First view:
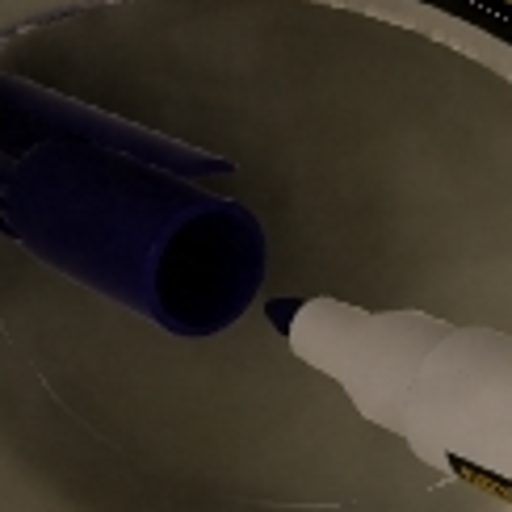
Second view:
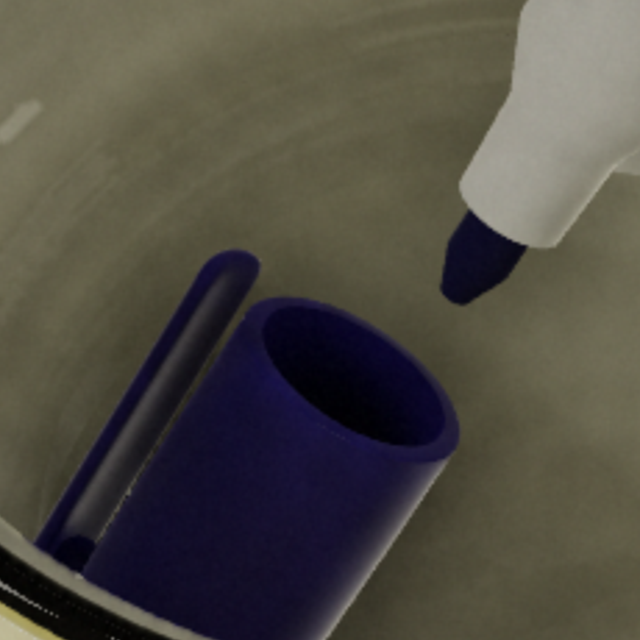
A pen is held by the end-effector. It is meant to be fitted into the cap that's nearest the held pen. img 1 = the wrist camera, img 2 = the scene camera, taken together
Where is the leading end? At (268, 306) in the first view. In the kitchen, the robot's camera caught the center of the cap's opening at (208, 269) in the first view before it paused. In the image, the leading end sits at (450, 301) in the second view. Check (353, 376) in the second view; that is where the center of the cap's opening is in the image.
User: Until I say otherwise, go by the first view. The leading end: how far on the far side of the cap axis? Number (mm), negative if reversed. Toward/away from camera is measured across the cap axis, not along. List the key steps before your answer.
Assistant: The first view: leading end at (268, 306), cap at (208, 269)
The second view: leading end at (450, 301), cap at (353, 376)
Let g be the gap along the axis, d the offset away from the first view's camera, and s the offset downward in the first view
s ≈ 0.7 mm
In the first view it looks 7.0 mm out along the axis: 0.68 g + 0.73 d = 7.0
In the second view it looks 2.4 mm across the axis (right is positive): 0.76 d + 0.65 s = 2.4
Solving: g = 7.5 mm, d = 2.6 mm
=> 2.6
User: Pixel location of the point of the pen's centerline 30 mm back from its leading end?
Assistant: (470, 400)
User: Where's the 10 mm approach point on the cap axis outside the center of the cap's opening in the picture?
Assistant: (271, 299)
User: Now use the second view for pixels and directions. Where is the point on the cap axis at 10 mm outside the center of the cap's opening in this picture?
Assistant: (432, 257)
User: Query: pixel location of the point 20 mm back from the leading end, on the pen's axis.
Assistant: (610, 57)
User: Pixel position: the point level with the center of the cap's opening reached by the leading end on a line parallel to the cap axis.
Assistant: (390, 391)
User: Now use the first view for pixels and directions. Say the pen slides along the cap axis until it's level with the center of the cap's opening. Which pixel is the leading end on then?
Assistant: (222, 283)
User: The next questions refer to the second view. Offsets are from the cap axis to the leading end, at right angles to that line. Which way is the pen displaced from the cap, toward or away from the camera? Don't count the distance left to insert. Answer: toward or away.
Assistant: away
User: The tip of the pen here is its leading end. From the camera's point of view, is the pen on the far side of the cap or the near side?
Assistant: The far side
